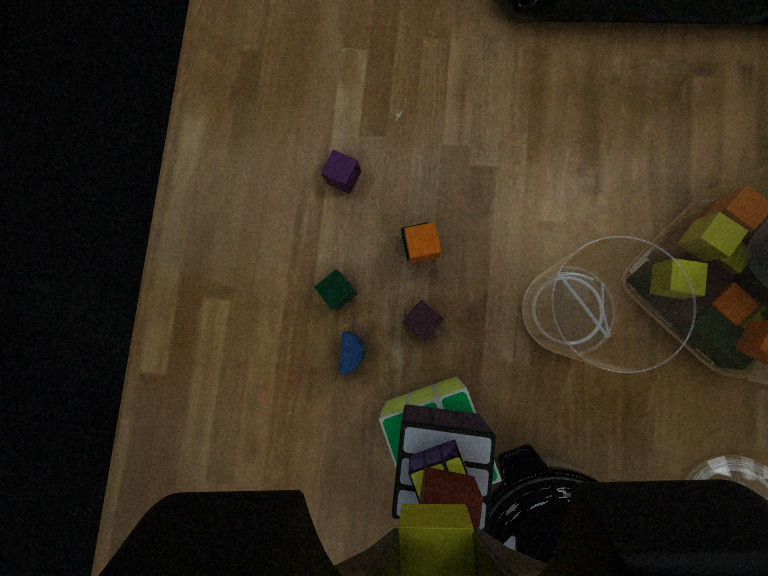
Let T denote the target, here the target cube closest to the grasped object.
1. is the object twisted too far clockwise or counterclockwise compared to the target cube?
counterclockwise
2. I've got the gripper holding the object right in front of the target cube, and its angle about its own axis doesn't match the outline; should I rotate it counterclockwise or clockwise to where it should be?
Rotate it 11° clockwise.
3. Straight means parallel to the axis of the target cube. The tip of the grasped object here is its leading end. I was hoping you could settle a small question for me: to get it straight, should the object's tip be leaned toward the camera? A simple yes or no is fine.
Yes
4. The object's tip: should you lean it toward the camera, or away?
toward
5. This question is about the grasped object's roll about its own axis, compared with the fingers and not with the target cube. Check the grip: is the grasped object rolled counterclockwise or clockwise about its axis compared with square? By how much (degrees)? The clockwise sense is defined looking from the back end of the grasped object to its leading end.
1° clockwise
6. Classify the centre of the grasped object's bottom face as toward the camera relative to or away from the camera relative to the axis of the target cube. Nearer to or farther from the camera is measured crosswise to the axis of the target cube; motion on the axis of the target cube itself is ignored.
Toward
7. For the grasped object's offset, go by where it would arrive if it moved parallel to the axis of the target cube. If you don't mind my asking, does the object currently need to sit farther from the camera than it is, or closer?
farther
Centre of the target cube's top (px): [450, 522]
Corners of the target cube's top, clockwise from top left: [425, 485], [483, 497], [475, 559], [416, 546]
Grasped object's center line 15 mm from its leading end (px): [436, 556]
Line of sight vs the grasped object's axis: 20°
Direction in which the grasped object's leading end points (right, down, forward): [0.10, 0.22, 0.97]
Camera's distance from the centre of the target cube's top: 19.9 cm
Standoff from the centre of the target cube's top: 18 mm
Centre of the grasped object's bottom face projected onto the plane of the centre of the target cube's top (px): [433, 517]
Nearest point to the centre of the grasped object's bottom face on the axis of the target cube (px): [454, 544]
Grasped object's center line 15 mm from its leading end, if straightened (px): [437, 562]
